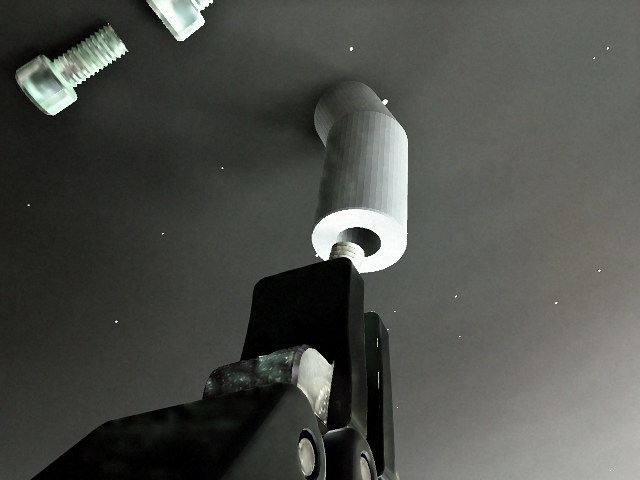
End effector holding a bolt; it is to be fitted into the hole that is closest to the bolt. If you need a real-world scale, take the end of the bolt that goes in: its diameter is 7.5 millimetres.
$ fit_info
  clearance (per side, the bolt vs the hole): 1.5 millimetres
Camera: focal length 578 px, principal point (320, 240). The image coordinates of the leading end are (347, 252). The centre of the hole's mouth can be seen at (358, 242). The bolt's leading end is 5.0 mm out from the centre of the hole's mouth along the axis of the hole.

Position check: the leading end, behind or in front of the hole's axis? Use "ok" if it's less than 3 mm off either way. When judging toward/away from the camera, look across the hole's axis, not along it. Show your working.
Leading end at (347, 252), hole at (358, 242)
Gap along the axis ≈ 5.0 mm
Pushed straight in, it lands at (349, 235)
Its miss has a component of 6.0 px toward the viewer
Scale that way ≈ 2.92 px/mm
Offset = 6.0 / 2.92 = 2.1 mm
Answer: ok

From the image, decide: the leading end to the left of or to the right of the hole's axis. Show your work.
Leading end at (347, 252), hole at (358, 242)
Gap along the axis ≈ 5.0 mm
Pushed straight in, it lands at (349, 235)
Its miss has a component of 9.7 px to the left
Scale that way ≈ 4.35 px/mm
Offset = 9.7 / 4.35 = 2.2 mm
Answer: left

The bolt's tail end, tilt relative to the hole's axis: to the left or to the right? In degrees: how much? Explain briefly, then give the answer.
Leading end at (347, 252)
10 mm back along its center line: (338, 288)
If it were straight, that would be at (344, 287)
The difference has a component of 5.6 px to the left
At about 4.72 px/mm, that's 5.6 / 4.72 = 1.2 mm
Its tail end leans asin(1.2 / 10) = 7° that way, so its leading end points to the right
Answer: left, 7 degrees
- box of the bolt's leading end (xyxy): [331, 241, 364, 262]
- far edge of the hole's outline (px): (357, 257)
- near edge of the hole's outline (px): (360, 227)
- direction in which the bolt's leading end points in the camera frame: [0.23, -0.77, 0.60]
